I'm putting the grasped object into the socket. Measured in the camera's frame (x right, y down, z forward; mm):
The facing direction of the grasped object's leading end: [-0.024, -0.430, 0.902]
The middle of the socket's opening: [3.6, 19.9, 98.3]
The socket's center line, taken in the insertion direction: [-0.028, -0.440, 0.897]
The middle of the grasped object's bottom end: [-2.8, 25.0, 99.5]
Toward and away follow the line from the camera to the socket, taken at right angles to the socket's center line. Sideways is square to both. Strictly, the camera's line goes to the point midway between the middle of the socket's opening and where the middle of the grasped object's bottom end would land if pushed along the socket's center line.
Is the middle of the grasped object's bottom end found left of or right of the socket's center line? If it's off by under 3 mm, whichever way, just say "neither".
left
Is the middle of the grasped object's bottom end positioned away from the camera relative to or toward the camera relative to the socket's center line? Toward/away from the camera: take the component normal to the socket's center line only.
away
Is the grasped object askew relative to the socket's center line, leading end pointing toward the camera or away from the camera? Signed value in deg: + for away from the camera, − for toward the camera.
1
